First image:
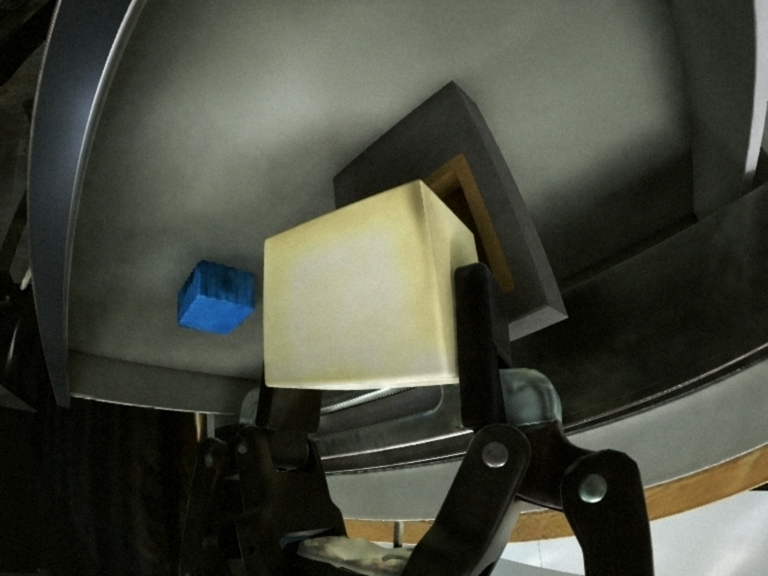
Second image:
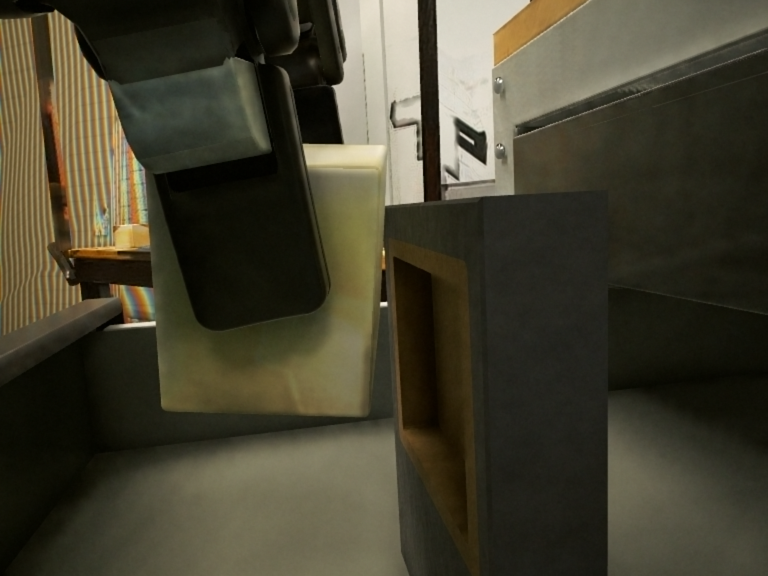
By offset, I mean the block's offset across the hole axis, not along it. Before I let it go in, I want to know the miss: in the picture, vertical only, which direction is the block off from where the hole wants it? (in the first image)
Down

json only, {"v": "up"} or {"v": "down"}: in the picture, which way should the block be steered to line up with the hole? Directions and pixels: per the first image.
{"v": "up"}

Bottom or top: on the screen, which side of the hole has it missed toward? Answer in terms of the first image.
bottom

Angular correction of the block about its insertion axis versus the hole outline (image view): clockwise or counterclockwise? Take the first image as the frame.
counterclockwise

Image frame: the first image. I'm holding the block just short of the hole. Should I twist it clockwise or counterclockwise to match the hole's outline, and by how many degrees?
Counterclockwise, 10 degrees.

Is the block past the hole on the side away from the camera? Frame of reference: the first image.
No

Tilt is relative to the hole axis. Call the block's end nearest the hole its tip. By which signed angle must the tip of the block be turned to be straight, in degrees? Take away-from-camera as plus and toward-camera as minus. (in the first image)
-13°

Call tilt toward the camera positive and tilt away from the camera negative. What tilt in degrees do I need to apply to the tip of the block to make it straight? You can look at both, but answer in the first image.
+13°
